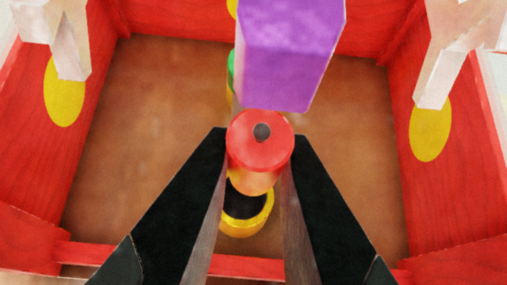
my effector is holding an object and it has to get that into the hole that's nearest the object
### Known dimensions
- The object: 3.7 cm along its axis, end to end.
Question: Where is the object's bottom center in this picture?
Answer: [253, 172]
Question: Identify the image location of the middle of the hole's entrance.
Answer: [242, 195]
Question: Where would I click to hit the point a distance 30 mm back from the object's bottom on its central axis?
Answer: [259, 140]
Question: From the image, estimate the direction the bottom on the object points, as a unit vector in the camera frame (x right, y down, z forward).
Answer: [-0.05, 0.30, 0.95]
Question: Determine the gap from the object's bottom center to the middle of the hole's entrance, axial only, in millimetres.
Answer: 10.6 mm
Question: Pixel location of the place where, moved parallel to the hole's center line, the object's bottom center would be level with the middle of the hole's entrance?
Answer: [250, 184]
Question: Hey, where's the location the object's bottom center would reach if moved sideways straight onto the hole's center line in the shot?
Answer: [244, 184]
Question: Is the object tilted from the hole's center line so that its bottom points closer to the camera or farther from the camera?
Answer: farther
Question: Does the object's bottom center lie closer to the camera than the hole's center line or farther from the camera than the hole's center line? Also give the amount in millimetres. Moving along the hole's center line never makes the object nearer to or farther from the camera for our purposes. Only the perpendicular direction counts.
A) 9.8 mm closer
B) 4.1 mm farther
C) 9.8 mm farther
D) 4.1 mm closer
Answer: B
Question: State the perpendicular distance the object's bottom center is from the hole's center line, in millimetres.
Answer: 4.5 mm
